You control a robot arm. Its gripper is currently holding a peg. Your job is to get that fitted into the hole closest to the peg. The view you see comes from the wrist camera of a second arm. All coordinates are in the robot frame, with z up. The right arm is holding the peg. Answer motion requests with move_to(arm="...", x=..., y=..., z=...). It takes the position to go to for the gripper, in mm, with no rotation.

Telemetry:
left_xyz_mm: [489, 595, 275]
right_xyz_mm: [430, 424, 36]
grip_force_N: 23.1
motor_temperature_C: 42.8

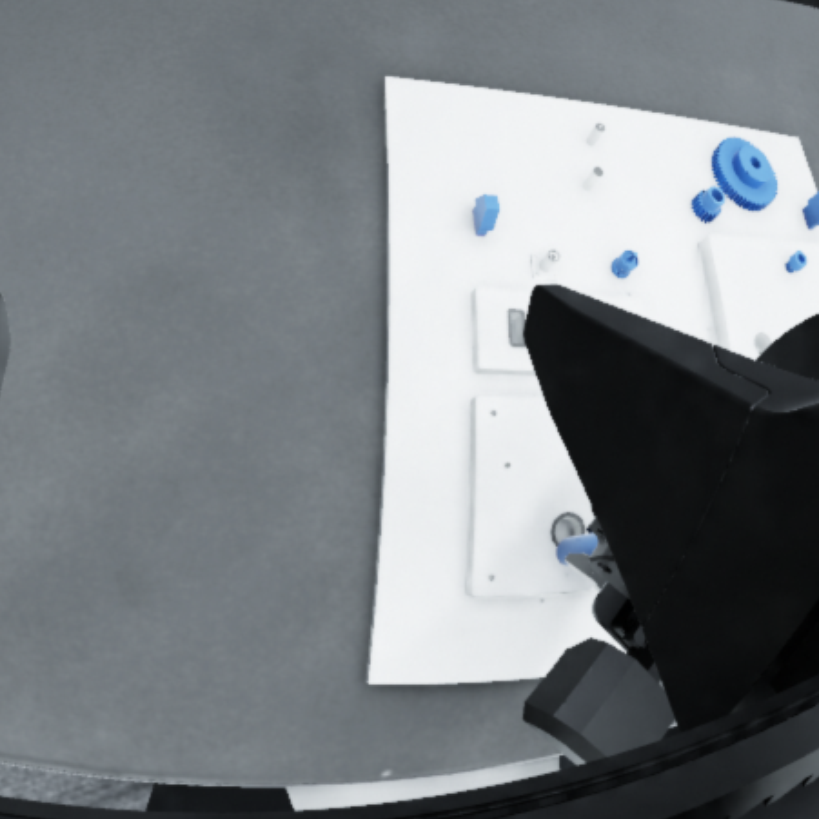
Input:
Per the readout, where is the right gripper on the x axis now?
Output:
430
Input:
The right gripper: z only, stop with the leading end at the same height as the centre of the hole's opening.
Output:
move_to(arm="right", x=430, y=424, z=34)
